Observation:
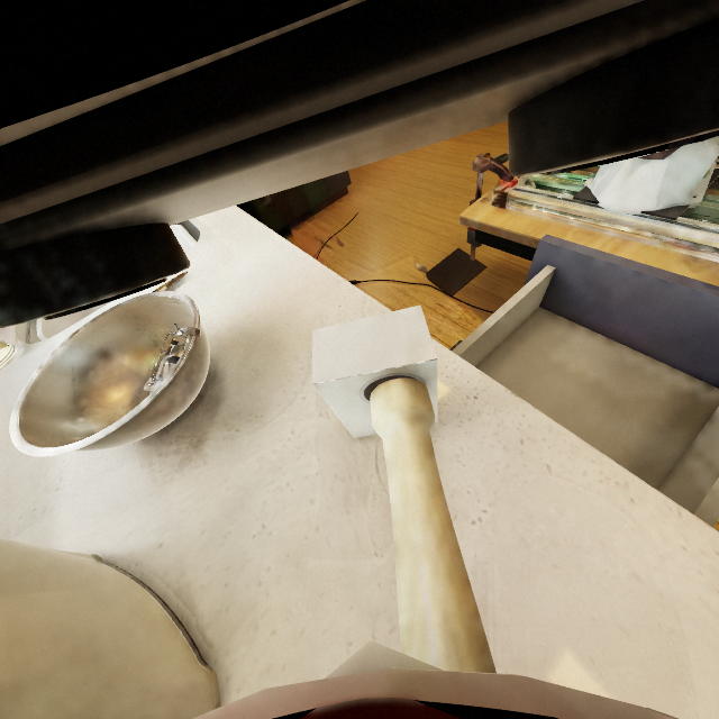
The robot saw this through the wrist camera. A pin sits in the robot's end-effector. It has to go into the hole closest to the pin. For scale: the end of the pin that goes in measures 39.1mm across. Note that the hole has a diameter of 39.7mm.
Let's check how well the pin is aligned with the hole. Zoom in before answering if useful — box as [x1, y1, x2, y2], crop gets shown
[290, 280, 670, 660]
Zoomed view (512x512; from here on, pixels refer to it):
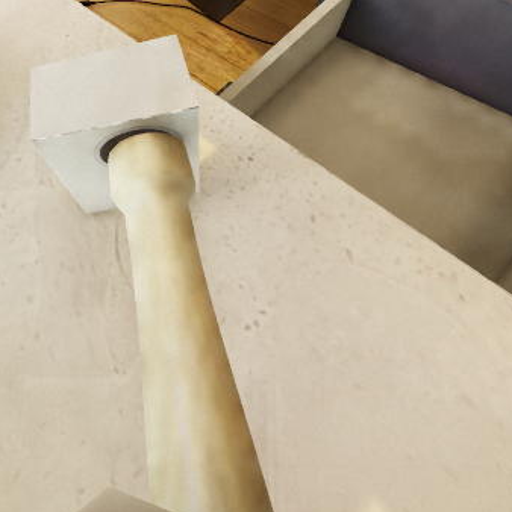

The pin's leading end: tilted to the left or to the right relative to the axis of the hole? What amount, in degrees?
1 deg right

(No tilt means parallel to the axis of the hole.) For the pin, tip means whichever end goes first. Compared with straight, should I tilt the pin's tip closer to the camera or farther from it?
Closer to the camera.

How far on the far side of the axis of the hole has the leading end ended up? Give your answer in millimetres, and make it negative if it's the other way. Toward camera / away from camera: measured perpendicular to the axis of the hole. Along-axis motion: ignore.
-2.1

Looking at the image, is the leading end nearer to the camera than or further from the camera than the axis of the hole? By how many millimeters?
2.1 mm nearer
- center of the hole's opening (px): [138, 150]
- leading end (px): [146, 153]
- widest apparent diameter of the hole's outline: 78 px
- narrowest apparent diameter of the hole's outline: 37 px
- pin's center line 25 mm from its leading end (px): [155, 199]
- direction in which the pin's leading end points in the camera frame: [-0.06, -0.76, 0.65]
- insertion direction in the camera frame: [-0.09, -0.81, 0.58]
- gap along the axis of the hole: 3.7 mm
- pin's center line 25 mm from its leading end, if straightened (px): [156, 201]
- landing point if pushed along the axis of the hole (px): [145, 146]
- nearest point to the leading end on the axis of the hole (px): [139, 156]
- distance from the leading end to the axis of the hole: 4.4 mm
